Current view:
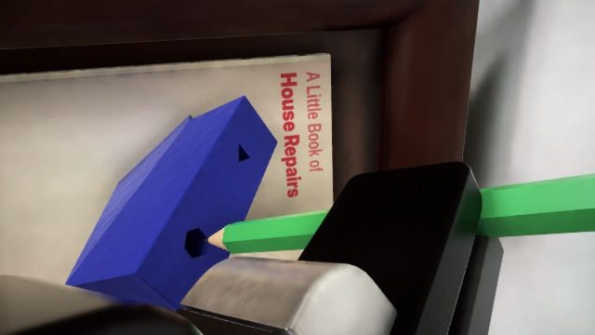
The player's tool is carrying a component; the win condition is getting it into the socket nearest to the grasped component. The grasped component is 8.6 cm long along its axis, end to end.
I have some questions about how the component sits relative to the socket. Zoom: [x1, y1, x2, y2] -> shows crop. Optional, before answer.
[140, 170, 290, 320]
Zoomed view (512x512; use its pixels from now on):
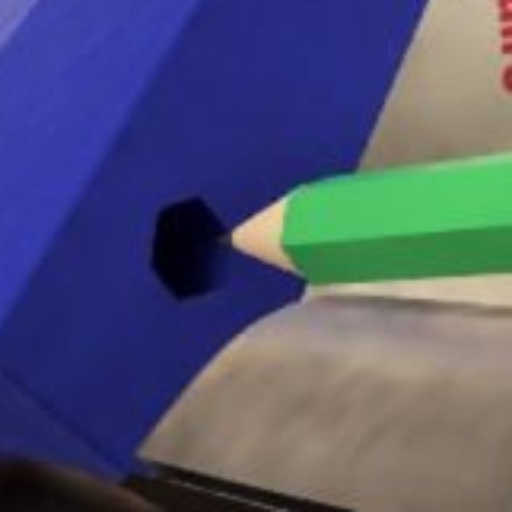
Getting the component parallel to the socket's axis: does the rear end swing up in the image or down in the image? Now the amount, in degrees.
Up, 5°
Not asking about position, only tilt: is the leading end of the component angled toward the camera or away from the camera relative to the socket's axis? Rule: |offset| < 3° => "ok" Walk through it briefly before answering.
Leading end at (220, 240)
20 mm back along its center line: (408, 221)
If it were straight, that would be at (430, 191)
The difference has a component of 24.6 px toward the camera
At about 8.82 px/mm, that's 24.6 / 8.82 = 2.8 mm
Its rear end leans asin(2.8 / 20) = 8° that way, so its leading end points away from the camera
Final answer: Away
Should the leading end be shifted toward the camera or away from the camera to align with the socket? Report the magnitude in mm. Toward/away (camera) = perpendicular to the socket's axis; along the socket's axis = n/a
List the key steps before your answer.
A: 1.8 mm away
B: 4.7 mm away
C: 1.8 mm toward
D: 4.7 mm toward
Leading end at (220, 240), socket at (192, 250)
Gap along the axis ≈ 4.9 mm
Pushed straight in, it lands at (175, 251)
Its miss has a component of 17.0 px toward the camera
Scale that way ≈ 9.64 px/mm
Offset = 17.0 / 9.64 = 1.8 mm
Final answer: A
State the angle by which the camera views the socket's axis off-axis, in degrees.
44°
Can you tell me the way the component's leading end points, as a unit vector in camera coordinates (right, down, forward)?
[-0.77, 0.18, 0.61]
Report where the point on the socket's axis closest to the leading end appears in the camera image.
(237, 240)
